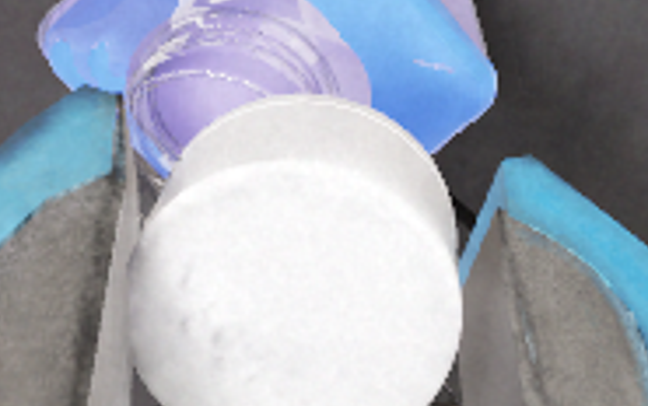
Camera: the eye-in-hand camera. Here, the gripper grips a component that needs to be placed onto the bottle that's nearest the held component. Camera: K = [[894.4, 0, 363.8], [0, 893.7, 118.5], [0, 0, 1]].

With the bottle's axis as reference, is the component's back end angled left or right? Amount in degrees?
left, 2°
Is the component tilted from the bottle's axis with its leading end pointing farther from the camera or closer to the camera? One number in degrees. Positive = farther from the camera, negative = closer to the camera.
7
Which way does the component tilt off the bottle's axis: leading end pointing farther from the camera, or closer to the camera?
farther
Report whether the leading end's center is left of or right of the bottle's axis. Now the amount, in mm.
right, 16.2 mm
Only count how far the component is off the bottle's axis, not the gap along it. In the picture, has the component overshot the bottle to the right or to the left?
It has overshot to the right.
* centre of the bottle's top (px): (210, 167)
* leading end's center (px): (306, 234)
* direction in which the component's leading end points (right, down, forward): [0.02, -0.31, 0.95]
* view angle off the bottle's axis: 30°
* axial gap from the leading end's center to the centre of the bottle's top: 19.3 mm
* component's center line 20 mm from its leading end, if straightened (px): (291, 326)
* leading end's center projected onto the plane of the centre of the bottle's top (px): (317, 169)
